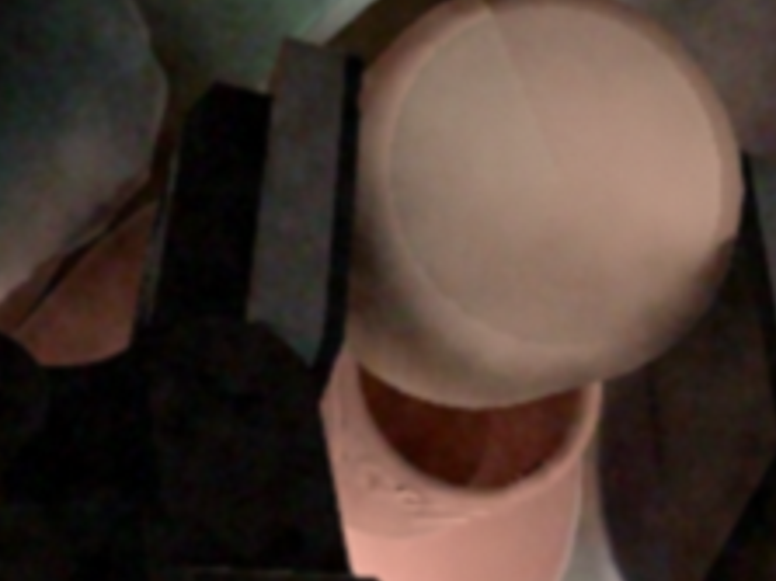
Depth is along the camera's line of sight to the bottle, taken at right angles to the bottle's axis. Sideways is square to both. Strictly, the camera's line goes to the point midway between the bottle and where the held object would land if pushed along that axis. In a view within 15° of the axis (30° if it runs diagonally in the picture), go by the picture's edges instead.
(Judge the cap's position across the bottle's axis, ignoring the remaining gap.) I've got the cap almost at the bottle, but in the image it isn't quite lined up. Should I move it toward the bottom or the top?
bottom
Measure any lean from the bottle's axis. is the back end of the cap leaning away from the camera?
no
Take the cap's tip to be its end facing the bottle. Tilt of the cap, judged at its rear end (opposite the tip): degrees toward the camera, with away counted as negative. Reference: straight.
10°
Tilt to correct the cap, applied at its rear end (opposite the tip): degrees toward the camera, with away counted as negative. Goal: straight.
-10°
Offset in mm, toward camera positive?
6.5 mm
